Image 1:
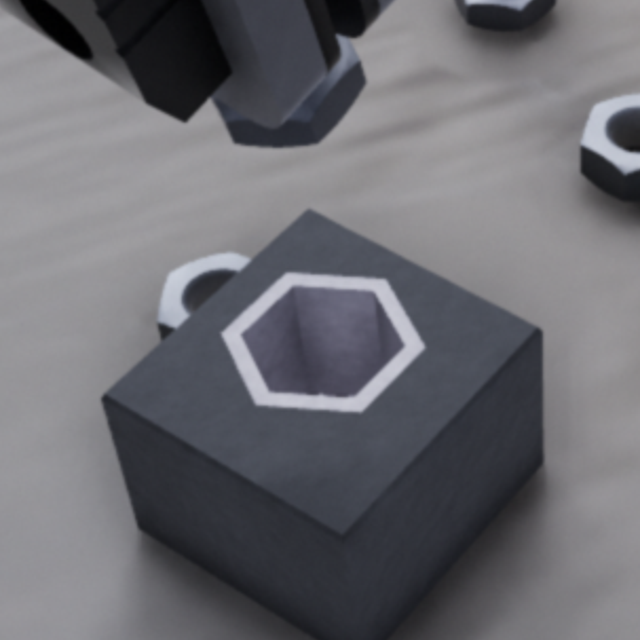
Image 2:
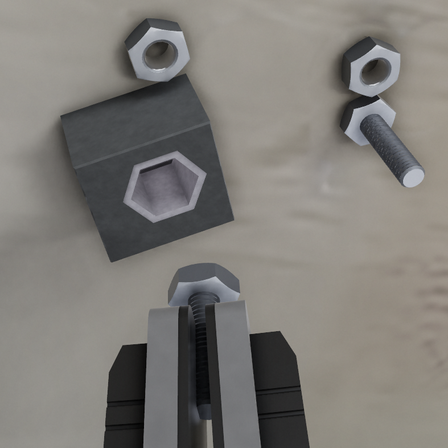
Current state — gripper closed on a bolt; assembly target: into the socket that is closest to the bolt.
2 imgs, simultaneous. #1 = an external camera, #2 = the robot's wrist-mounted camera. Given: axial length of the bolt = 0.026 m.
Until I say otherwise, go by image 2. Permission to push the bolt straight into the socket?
Not yet. Tilt the bolt's back end 15 degrees right and 4 degrees towards the camera, pivoting on its leading end. Then slide it straight in.
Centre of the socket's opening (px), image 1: [322, 340]
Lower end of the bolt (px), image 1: [286, 86]
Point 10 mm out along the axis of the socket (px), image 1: [311, 265]
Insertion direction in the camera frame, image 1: [0.01, 0.64, 0.77]
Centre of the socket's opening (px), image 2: [164, 187]
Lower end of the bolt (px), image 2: [203, 283]
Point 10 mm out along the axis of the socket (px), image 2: [176, 216]
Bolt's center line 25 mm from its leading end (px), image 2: [208, 403]
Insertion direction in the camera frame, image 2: [-0.23, -0.58, 0.78]
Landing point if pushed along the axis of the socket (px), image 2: [165, 186]
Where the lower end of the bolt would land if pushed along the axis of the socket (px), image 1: [322, 337]

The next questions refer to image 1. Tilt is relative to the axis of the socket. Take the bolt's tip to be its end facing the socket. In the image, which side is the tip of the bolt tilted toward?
Right
